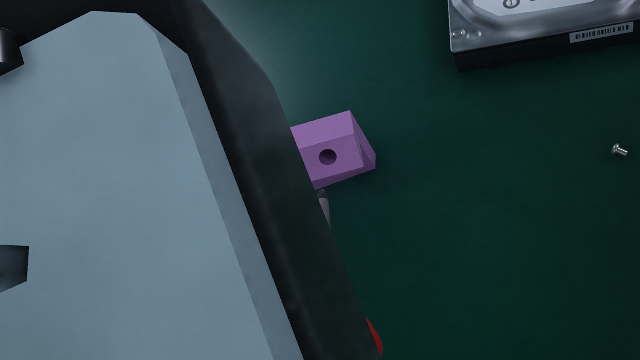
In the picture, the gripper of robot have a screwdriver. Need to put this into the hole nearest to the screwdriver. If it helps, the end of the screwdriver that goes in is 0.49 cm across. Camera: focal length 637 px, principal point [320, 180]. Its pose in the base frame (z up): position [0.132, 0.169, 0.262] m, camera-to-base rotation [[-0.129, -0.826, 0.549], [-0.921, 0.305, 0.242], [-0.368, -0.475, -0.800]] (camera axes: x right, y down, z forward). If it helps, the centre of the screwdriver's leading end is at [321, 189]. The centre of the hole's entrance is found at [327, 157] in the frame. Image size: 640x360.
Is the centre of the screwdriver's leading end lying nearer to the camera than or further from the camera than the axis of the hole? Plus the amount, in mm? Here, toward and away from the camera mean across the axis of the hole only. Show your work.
Leading end at [321, 189], hole at [327, 157]
Gap along the axis ≈ 21.9 mm
Pushed straight in, it lands at [320, 167]
Its miss has a component of 9.6 px further from the camera
Scale that way ≈ 1.94 px/mm
Offset = 9.6 / 1.94 = 4.9 mm
Answer: 4.9 mm further
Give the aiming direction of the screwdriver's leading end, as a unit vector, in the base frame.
[0.82, 0.12, -0.56]
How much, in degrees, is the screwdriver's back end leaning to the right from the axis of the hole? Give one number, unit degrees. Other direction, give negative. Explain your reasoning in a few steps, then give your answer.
Leading end at [321, 189]
10 mm back along its center line: [322, 199]
If it were straight, that would be at [322, 201]
The difference has a component of 0.2 px to the left
At about 2.38 px/mm, that's 0.2 / 2.38 = 0.1 mm
Its back end leans asin(0.1 / 10) = 1° that way, so its leading end points to the right
Answer: -1
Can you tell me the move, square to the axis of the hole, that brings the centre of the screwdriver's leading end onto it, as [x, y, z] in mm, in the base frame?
[2.1, -4.9, 2.9]
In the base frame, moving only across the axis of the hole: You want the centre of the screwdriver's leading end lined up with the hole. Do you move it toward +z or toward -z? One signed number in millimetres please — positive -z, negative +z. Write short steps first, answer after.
Move to the right ≈ 3.6 mm, along [-0.08, -0.94, -0.33]
Move further from the camera ≈ -4.9 mm, along [-0.48, 0.32, -0.82]
z: 3.6 × -0.33 + -4.9 × -0.82 = 2.8 mm
Answer: -2.8
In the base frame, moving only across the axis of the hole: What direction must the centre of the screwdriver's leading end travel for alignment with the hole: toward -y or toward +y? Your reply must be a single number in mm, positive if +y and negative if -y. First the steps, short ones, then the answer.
Move to the right ≈ 3.6 mm, along [-0.08, -0.94, -0.33]
Move further from the camera ≈ -4.9 mm, along [-0.48, 0.32, -0.82]
y: 3.6 × -0.94 + -4.9 × 0.32 = -5.0 mm
Answer: -5.0
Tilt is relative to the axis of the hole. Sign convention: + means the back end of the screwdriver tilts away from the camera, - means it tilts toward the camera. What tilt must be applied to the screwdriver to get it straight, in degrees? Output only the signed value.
+6
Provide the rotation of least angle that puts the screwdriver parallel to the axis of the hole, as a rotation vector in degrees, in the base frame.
[0, -5, -2]
